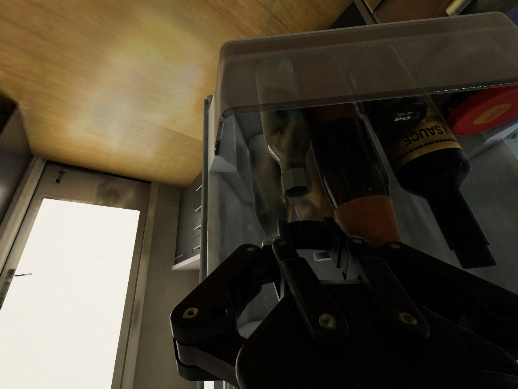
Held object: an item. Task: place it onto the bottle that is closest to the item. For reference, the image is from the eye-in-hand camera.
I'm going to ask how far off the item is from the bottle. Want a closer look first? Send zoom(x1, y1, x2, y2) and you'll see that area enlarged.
zoom(240, 160, 350, 270)
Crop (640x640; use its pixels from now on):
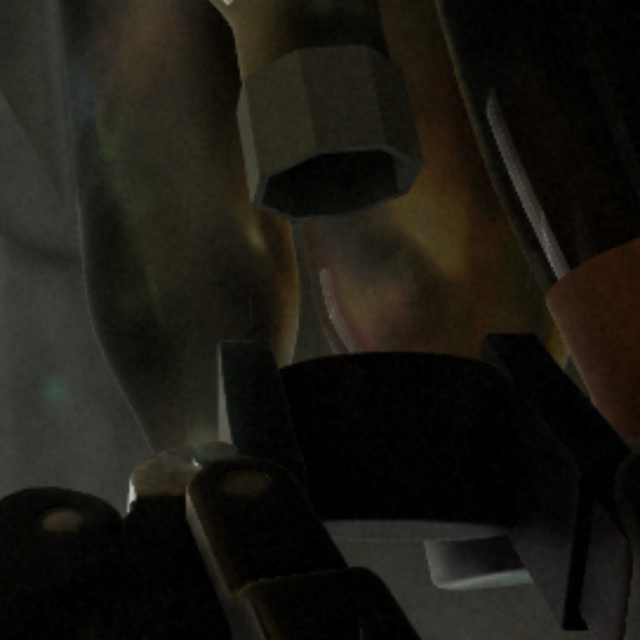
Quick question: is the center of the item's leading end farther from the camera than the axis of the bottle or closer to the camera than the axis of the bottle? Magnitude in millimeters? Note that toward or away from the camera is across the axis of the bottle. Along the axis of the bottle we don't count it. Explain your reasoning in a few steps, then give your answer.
Leading end at (386, 376), bottle at (335, 186)
Gap along the axis ≈ 30.0 mm
Pushed straight on, it lands at (344, 174)
Its miss has a component of 10.2 px closer to the camera
Scale that way ≈ 2.81 px/mm
Offset = 10.2 / 2.81 = 3.6 mm
Answer: 3.6 mm closer
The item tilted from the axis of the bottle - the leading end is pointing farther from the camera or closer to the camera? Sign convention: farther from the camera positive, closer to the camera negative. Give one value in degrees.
-3
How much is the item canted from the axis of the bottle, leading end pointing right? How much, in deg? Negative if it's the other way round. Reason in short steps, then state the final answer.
Leading end at (386, 376)
20 mm back along its center line: (393, 531)
If it were straight, that would be at (418, 529)
The difference has a component of 24.4 px left
At about 8.02 px/mm, that's 24.4 / 8.02 = 3.0 mm
Its tail end leans asin(3.0 / 20) = 9° that way, so its leading end points right
Answer: 9
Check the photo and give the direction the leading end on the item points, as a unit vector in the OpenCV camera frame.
[0.03, -0.94, 0.34]
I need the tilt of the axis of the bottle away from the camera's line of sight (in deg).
66
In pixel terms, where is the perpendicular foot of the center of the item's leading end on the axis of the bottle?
(375, 385)
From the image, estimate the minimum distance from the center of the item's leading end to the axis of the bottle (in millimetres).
4.0
